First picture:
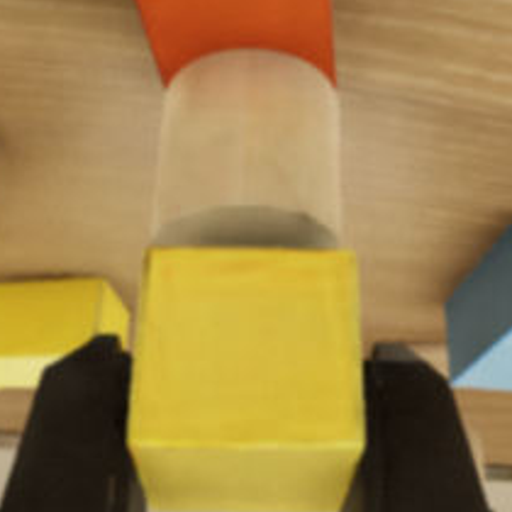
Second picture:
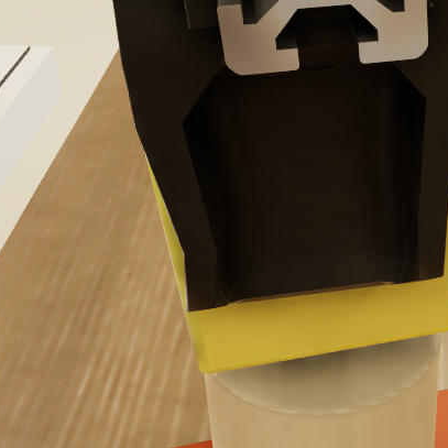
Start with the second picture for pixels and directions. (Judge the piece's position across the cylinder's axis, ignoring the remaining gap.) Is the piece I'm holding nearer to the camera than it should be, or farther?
It's farther than it should be.
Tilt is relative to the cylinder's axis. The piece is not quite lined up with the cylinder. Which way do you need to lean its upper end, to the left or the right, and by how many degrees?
To the right, 6°
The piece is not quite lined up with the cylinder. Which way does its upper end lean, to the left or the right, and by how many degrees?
To the left, 6°
